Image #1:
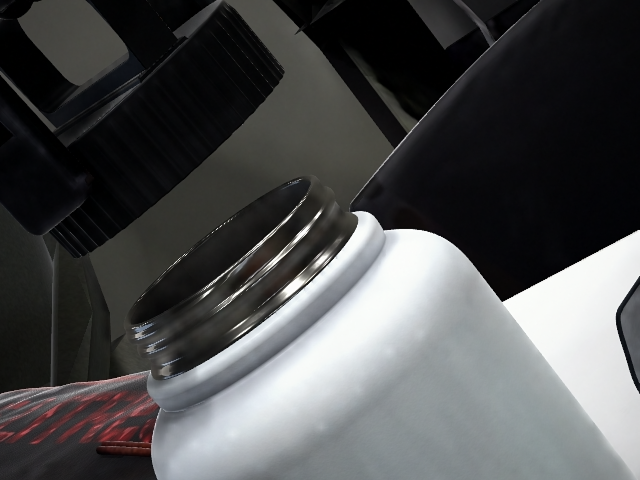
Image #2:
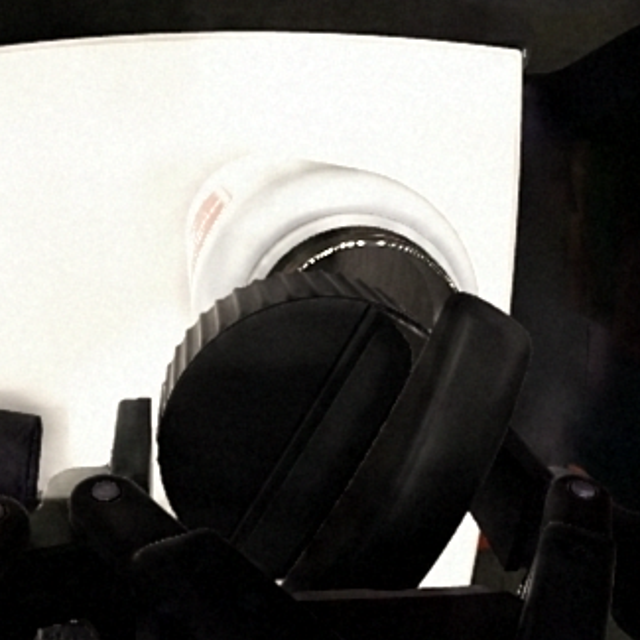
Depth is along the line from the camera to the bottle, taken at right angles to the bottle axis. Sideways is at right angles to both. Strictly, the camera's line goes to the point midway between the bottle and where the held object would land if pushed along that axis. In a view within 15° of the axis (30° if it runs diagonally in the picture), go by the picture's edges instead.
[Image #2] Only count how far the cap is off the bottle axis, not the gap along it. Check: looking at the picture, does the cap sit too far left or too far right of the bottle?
Too far left
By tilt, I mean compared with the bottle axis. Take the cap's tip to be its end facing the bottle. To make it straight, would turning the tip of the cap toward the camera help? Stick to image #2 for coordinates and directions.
No
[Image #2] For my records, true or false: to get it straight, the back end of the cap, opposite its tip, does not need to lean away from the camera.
True
